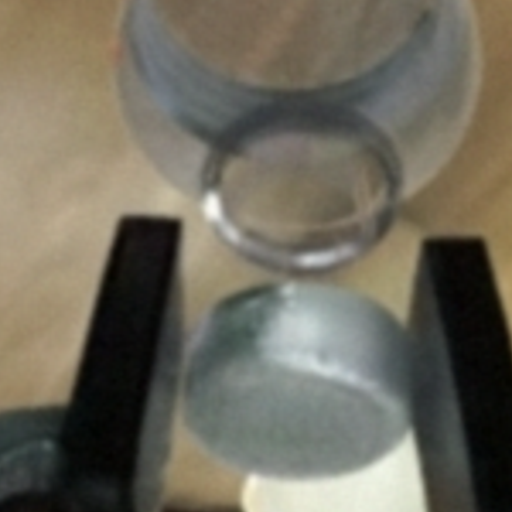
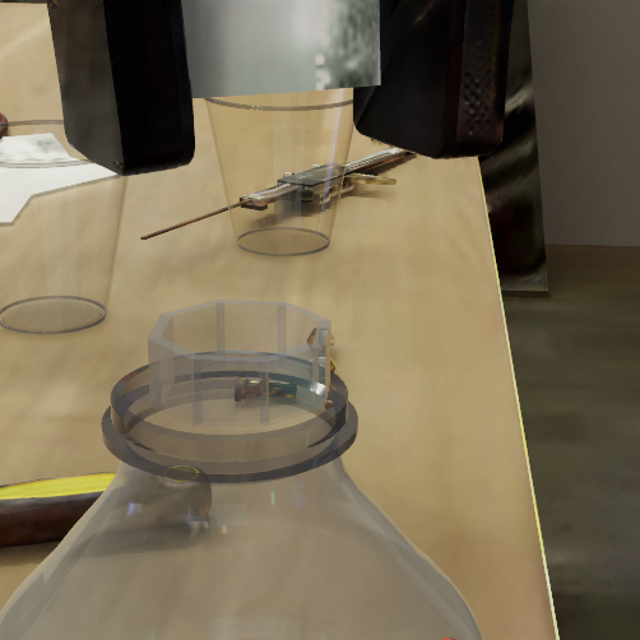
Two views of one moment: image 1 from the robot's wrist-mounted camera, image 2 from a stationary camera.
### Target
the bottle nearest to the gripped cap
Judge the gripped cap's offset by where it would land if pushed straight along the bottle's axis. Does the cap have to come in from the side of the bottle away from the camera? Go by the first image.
No
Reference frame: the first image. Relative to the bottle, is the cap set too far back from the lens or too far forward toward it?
Too far forward toward the lens, 4.1 mm.
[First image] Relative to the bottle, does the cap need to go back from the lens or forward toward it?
Back from the lens, 4.1 mm.
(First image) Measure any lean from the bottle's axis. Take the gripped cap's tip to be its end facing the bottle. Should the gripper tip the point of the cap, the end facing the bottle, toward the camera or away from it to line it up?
Away from it
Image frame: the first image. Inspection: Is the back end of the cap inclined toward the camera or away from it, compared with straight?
The back end is inclined 11° away from the camera.
